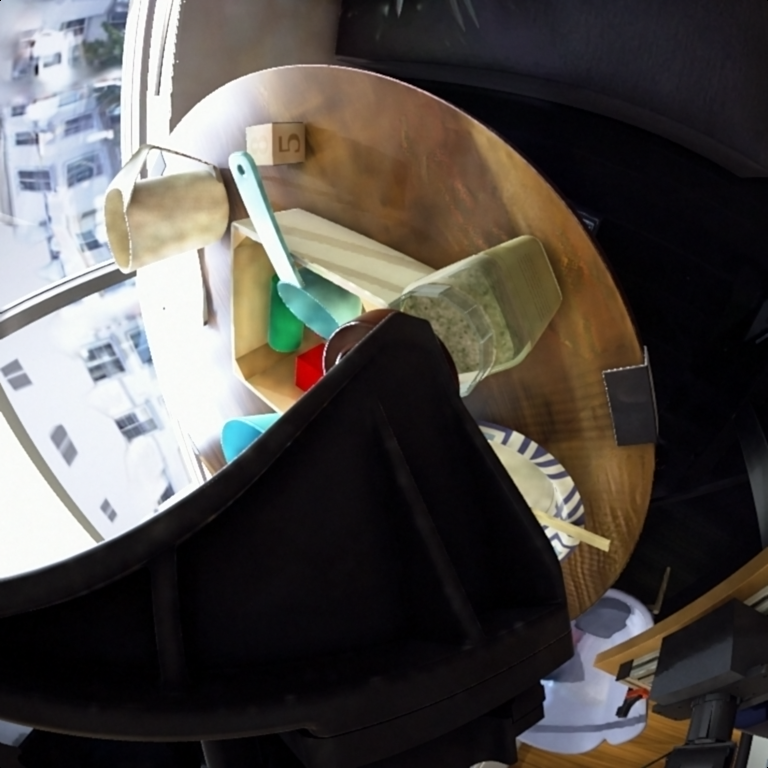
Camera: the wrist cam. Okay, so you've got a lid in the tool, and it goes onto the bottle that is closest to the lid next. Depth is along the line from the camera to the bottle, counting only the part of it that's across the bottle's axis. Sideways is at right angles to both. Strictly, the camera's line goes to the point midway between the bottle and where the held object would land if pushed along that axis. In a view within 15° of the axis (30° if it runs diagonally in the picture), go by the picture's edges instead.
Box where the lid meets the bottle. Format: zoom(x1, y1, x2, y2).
zoom(310, 250, 550, 490)
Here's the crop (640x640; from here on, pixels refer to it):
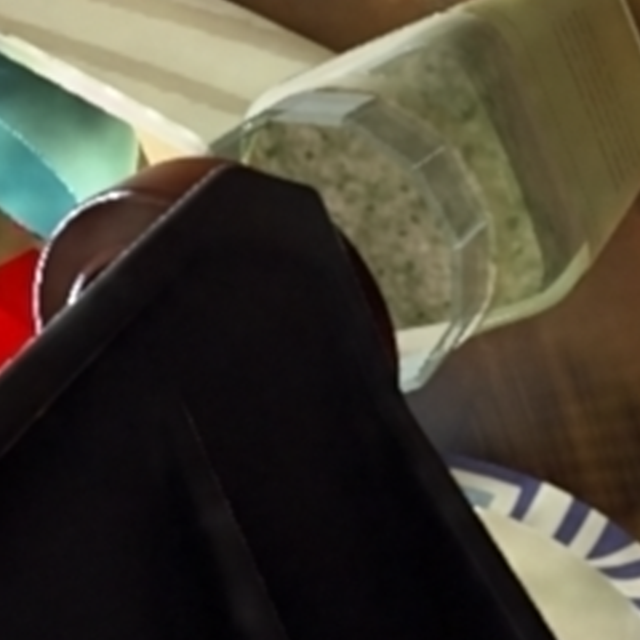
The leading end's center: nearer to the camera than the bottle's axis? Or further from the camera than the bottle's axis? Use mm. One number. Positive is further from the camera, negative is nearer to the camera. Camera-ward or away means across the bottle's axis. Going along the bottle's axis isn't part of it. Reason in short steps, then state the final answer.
Leading end at (233, 331), bottle at (315, 263)
Gap along the axis ≈ 8.0 mm
Pushed straight on, it lands at (268, 304)
Its miss has a component of 61.9 px further from the camera
Scale that way ≈ 6.24 px/mm
Offset = 61.9 / 6.24 = 9.9 mm
Answer: 9.9
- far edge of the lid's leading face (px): (141, 402)
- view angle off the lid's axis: 45°
